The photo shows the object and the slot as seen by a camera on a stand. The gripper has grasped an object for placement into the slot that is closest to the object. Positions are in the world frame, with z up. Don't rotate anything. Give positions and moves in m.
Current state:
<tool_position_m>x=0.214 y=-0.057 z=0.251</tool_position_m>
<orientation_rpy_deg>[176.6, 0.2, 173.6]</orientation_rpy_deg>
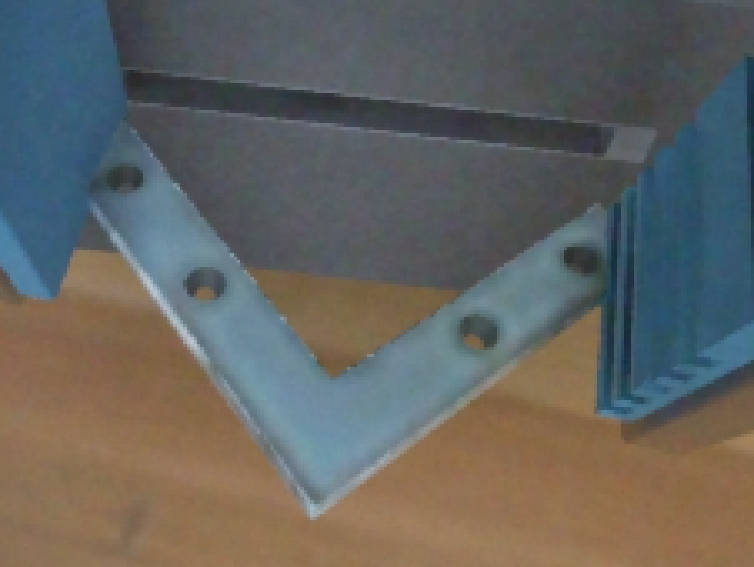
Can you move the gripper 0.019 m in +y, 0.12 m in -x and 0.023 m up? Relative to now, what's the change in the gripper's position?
x=-0.120 y=0.019 z=0.023
